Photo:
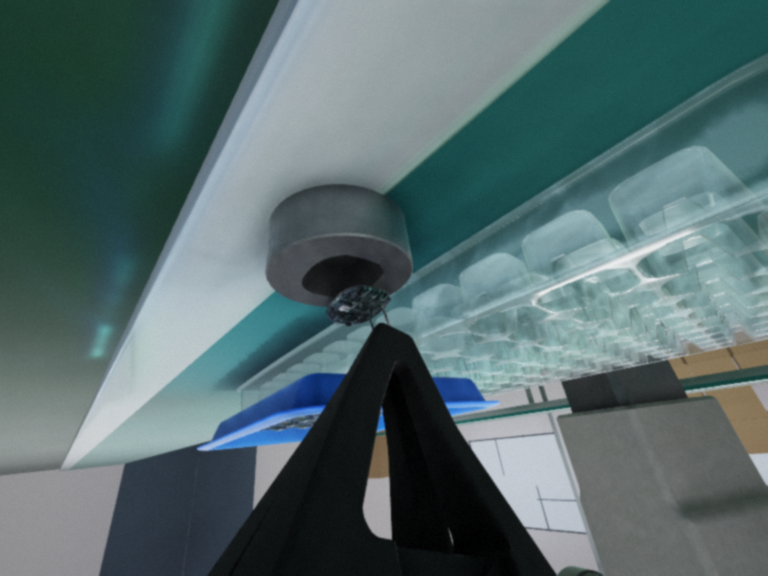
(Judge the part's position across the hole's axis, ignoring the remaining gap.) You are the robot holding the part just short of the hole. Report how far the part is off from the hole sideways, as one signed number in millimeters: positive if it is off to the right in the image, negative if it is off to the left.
+4.6 mm

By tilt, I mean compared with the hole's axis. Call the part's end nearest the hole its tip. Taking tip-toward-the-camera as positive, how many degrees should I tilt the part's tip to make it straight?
8 degrees

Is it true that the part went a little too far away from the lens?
Yes

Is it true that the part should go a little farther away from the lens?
No

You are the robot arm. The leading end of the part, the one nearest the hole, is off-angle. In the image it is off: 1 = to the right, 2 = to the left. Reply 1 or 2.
2

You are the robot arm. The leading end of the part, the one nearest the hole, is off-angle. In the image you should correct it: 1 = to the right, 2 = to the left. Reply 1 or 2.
1

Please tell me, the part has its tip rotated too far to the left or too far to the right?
Too far to the left.
